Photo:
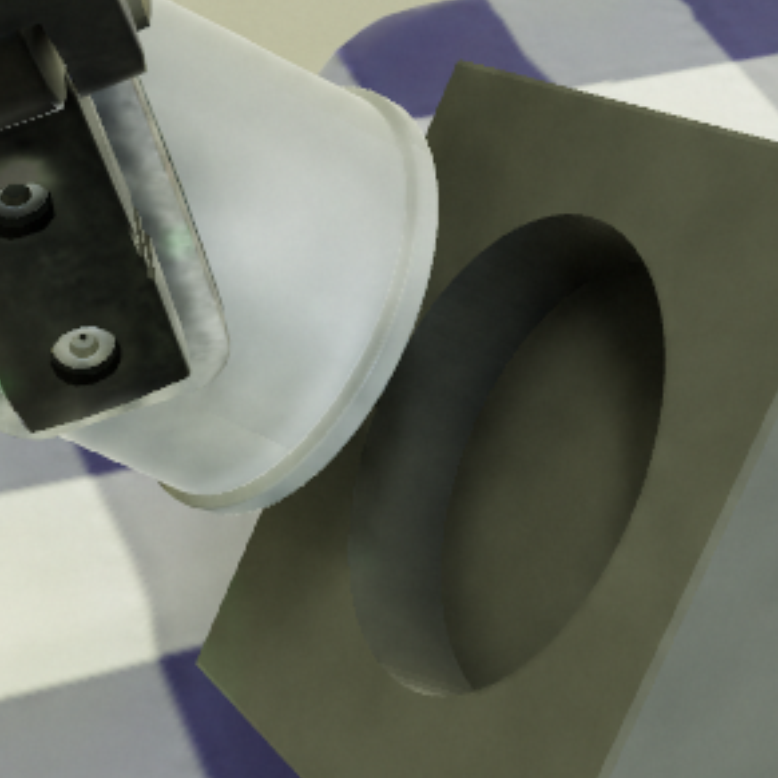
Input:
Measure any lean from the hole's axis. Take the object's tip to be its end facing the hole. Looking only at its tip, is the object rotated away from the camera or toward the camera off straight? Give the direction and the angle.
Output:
Away from the camera, 5°

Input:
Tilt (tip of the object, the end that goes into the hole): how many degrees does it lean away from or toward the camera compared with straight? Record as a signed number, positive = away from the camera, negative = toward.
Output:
5°

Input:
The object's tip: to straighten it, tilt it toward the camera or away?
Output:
Toward, by 5°.

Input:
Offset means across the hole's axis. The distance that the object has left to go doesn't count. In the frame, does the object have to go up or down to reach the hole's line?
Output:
It has to go down in the frame.

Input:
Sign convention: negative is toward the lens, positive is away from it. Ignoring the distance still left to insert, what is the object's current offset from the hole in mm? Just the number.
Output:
20

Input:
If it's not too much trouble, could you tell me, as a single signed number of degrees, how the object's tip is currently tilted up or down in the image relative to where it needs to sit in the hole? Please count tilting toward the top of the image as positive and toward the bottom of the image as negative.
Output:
-3°
